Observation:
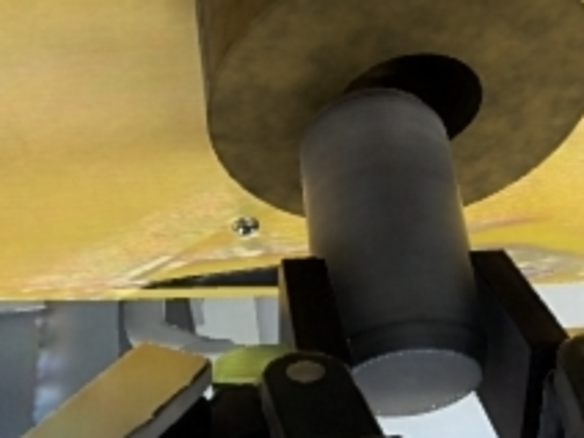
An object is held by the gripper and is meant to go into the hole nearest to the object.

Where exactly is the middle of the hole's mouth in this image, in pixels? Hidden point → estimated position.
[409, 107]
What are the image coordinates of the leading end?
[370, 131]
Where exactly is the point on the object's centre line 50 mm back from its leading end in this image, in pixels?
[406, 364]
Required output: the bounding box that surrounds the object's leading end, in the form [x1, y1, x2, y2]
[305, 85, 435, 173]
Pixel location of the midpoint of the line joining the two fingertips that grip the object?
[393, 297]
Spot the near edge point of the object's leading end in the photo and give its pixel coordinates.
[358, 87]
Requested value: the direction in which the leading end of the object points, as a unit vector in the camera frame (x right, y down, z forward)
[-0.02, -0.77, 0.64]
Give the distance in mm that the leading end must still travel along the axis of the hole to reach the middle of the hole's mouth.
2.2 mm
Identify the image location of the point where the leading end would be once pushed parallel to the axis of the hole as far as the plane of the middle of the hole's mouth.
[368, 122]
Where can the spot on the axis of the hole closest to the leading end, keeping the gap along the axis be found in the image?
[411, 116]
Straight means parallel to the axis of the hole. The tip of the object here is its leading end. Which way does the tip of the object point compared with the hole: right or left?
Right
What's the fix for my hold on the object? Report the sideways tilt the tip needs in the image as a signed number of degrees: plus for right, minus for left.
-2.9°
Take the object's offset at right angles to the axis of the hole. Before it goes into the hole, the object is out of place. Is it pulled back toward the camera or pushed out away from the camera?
Pushed out
